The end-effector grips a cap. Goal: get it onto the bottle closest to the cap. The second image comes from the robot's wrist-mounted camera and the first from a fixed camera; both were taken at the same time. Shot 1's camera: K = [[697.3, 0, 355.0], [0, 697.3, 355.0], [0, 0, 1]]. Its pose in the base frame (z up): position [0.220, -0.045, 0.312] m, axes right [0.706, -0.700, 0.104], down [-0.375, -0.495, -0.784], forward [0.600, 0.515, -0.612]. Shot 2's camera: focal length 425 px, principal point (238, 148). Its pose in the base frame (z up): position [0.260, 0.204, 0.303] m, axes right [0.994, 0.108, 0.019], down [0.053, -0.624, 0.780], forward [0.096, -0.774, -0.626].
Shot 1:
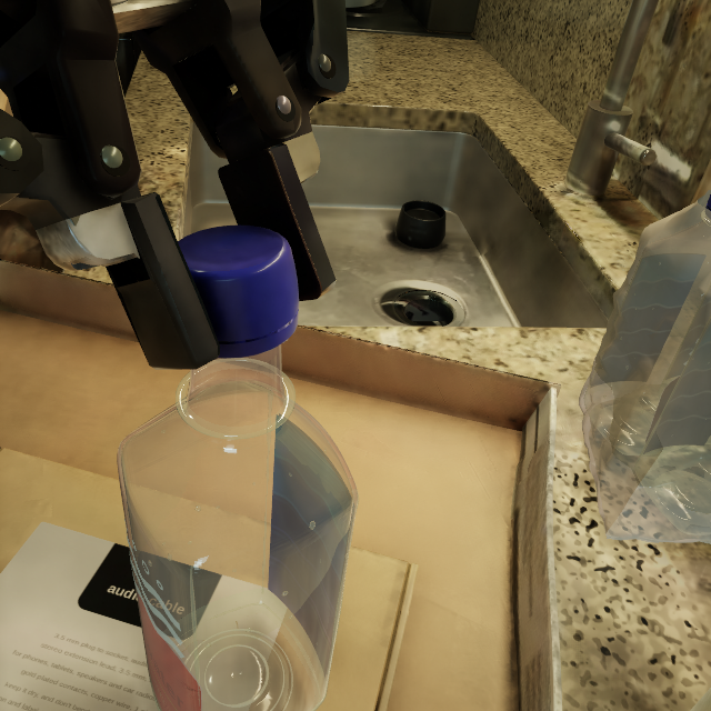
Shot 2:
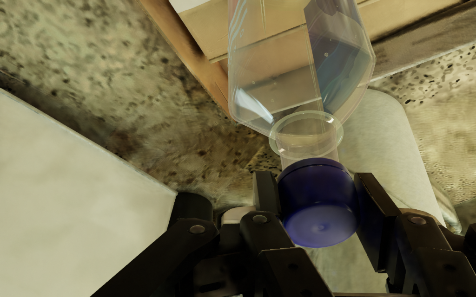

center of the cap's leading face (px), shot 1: (238, 326)
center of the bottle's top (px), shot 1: (236, 340)
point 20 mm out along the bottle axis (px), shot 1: (236, 273)
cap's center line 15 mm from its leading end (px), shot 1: (231, 272)
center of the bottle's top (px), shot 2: (311, 172)
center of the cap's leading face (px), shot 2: (312, 183)
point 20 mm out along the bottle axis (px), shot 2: (318, 215)
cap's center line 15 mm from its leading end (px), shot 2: (318, 212)
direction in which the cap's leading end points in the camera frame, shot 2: [0.00, -0.68, 0.73]
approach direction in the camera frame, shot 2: [-0.02, -0.78, 0.63]
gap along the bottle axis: 4.7 mm
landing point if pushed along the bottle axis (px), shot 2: (311, 173)
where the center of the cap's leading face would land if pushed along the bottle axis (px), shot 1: (238, 341)

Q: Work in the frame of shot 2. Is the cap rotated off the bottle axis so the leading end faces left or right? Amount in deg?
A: 1 degree left

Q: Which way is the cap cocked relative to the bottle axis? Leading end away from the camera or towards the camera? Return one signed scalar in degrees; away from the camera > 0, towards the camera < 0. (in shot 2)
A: 8

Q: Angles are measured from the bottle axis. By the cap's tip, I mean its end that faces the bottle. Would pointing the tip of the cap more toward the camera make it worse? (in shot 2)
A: No

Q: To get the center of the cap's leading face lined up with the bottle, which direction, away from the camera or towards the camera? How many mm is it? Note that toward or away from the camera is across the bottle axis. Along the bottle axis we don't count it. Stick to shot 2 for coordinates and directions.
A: 0.7 mm towards

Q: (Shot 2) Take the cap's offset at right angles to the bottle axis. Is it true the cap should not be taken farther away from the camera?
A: Yes

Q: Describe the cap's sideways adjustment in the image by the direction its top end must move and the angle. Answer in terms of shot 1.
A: Right, 6°
